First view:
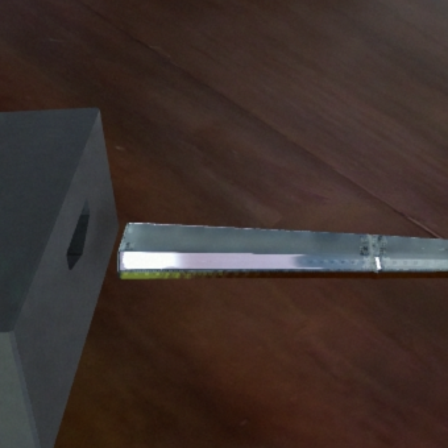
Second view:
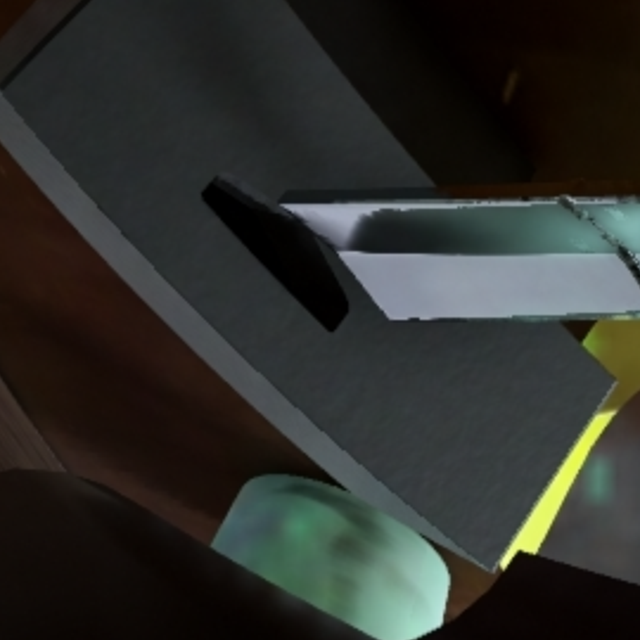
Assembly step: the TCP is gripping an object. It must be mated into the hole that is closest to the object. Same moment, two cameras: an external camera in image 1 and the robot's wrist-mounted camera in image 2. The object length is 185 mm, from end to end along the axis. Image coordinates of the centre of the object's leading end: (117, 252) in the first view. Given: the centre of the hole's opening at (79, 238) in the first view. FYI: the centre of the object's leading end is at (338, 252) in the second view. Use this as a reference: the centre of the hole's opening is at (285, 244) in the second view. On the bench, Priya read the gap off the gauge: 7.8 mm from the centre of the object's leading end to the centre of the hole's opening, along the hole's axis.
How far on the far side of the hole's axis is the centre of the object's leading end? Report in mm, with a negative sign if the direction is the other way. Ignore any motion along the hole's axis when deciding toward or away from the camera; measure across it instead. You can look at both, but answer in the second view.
3
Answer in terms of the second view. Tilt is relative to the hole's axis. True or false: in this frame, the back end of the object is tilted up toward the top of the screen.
True
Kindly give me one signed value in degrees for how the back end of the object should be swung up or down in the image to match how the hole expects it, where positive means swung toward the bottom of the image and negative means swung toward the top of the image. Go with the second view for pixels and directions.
+6°
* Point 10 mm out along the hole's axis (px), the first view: (129, 237)
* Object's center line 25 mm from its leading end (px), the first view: (245, 254)
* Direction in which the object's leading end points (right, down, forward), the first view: [-1.00, -0.01, 0.04]
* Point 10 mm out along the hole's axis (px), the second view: (319, 253)
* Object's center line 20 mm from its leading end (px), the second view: (427, 252)
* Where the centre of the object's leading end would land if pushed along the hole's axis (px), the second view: (310, 245)
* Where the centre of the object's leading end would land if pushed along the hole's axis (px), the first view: (79, 254)
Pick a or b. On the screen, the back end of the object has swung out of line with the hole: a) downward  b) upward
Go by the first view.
a
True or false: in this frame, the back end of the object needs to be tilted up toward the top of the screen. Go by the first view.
True
